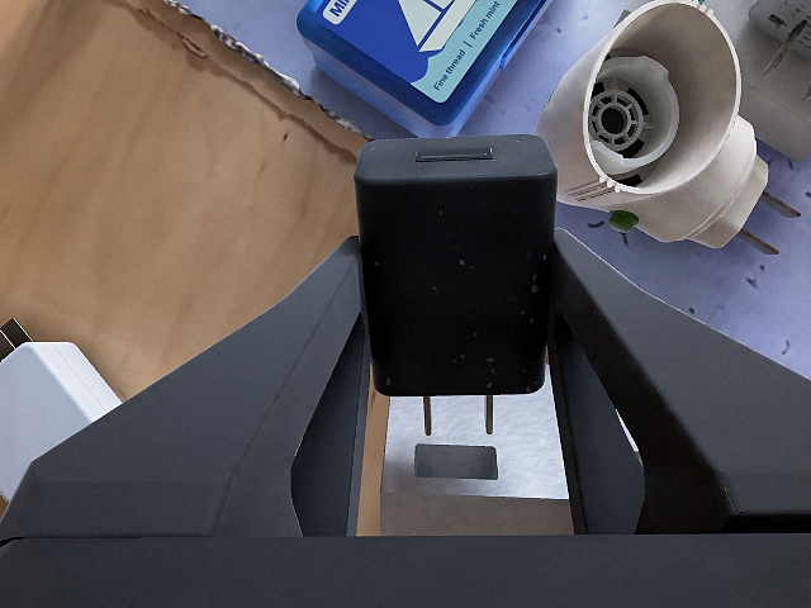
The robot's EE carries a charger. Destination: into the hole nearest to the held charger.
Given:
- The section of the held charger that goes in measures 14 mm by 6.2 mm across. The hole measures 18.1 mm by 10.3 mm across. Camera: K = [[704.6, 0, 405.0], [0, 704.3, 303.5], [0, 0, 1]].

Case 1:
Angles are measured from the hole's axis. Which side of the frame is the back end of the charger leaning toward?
Left
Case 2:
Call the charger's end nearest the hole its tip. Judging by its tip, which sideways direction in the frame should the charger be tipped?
Left
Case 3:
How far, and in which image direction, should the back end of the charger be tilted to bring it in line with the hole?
3° to the right
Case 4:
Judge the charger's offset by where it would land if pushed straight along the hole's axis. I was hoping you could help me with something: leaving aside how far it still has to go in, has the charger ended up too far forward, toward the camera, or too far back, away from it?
forward
